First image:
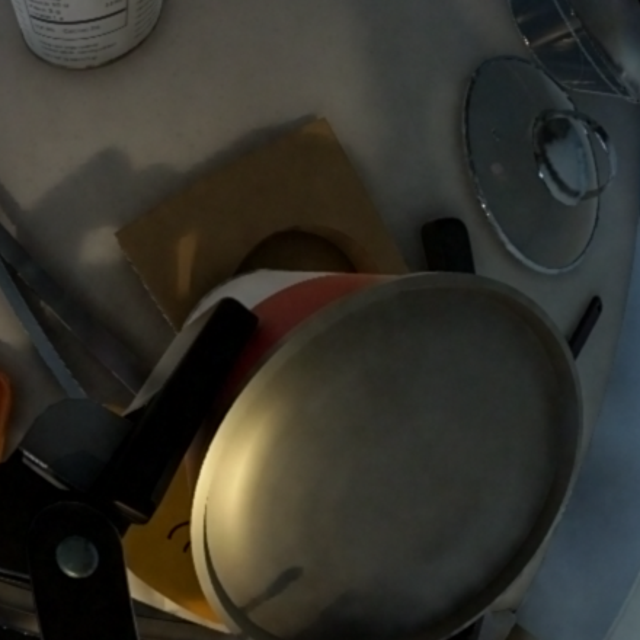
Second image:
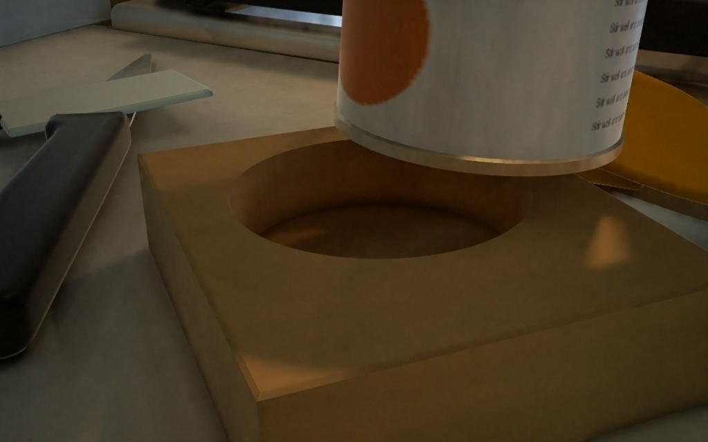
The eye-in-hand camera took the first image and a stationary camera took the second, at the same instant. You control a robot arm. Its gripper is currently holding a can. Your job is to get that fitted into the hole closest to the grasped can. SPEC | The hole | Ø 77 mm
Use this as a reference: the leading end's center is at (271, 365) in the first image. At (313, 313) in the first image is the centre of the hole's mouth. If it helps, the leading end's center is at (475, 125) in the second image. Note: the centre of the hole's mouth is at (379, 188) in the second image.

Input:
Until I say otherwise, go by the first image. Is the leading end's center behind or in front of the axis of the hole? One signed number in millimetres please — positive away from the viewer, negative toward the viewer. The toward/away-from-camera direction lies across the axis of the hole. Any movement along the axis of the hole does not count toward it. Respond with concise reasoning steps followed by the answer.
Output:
The first image: leading end at (271, 365), hole at (313, 313)
The second image: leading end at (475, 125), hole at (379, 188)
Let g be the gap along the axis, d the offset away from the first image's camera, and s the offset downward in the first image
s ≈ 25.8 mm
In the first image it looks -13.2 mm out along the axis: 0.4 g + 0.9 d - 0.16 s = -13.2
In the second image it looks 16.7 mm out along the axis: 0.92 g + 0.19 d + 0.34 s = 16.7
Solving: g = 11.8 mm, d = -15.3 mm
Answer: -15.3

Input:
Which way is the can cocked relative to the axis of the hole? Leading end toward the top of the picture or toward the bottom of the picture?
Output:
up

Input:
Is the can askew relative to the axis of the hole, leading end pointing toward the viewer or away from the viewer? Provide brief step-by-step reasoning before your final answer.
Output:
Leading end at (271, 365)
50 mm back along its center line: (312, 403)
If it were straight, that would be at (325, 395)
The difference has a component of 8.9 px toward the viewer
At about 3.13 px/mm, that's 8.9 / 3.13 = 2.8 mm
Its rear end leans asin(2.8 / 50) = 3° that way, so its leading end points away from the viewer
Answer: away

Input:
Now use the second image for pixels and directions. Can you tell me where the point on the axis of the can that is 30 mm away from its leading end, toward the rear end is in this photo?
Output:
(489, 11)

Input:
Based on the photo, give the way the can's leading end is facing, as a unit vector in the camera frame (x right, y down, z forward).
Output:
[-0.07, 0.92, 0.40]

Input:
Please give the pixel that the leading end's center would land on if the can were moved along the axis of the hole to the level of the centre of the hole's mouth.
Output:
(473, 166)

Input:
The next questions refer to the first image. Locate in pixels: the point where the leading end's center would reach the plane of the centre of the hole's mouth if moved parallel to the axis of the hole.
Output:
(263, 361)

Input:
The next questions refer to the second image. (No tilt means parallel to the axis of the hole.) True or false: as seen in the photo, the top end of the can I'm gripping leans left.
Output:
False

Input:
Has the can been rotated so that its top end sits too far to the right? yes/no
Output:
yes
